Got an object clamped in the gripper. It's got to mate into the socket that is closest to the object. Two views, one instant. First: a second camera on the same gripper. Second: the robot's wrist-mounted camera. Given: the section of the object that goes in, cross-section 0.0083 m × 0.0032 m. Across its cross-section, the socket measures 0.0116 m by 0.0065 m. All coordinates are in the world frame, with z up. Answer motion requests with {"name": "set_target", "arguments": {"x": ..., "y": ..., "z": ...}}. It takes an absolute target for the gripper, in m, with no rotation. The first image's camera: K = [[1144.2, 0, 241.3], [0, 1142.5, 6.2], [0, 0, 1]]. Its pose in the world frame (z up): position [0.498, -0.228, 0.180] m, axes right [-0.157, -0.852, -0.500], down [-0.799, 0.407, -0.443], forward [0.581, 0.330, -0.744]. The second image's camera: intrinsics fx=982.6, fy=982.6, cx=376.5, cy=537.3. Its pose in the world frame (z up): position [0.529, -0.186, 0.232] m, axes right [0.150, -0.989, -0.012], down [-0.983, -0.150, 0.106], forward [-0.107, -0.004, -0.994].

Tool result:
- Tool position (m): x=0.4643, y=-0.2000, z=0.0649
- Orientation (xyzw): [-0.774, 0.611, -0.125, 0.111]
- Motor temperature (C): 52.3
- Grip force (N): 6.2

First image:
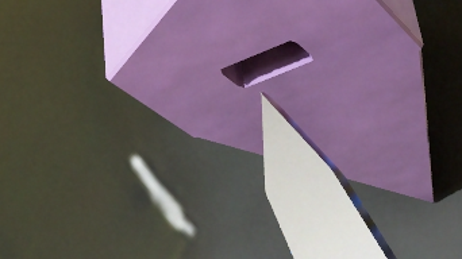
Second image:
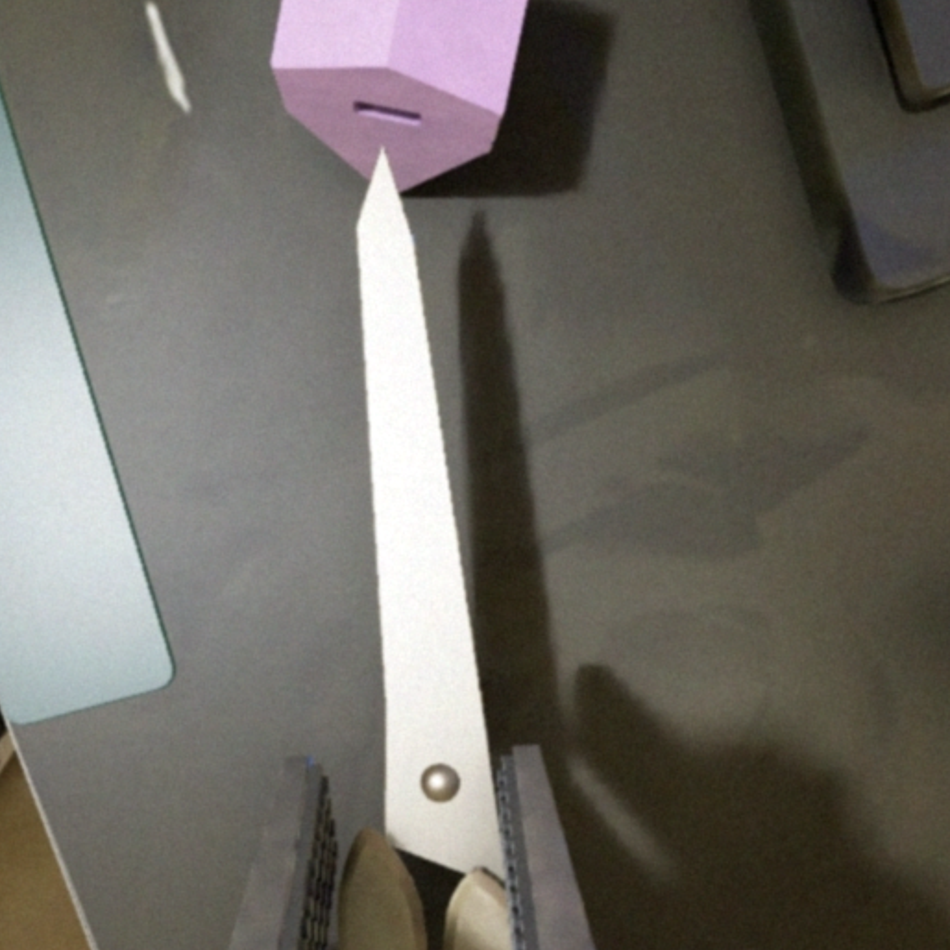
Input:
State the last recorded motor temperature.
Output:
52.3 C
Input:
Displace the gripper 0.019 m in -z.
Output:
{"name": "set_target", "arguments": {"x": 0.4643, "y": -0.2000, "z": 0.0459}}
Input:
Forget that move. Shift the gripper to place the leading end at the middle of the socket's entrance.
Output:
{"name": "set_target", "arguments": {"x": 0.4702, "y": -0.1998, "z": 0.0624}}
